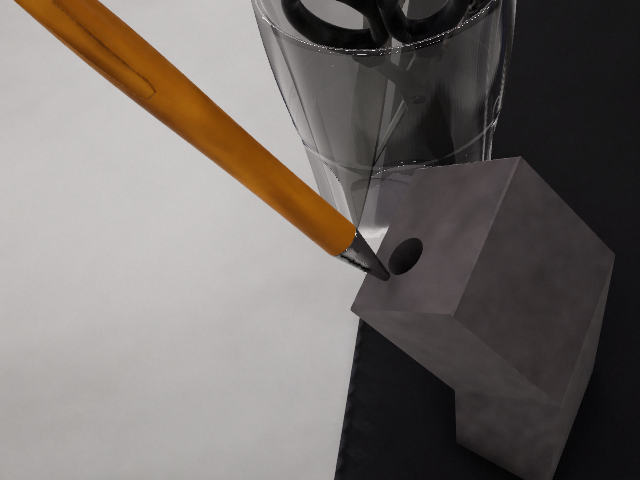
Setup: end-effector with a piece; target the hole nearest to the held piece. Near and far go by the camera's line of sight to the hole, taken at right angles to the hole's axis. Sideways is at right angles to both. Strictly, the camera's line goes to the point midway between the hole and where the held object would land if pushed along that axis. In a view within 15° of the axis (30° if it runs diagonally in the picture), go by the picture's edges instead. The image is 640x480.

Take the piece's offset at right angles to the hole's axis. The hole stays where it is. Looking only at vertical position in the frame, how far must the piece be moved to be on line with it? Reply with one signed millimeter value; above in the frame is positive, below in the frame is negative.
+7 mm

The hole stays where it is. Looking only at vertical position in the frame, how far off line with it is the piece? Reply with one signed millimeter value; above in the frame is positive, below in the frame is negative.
-7 mm
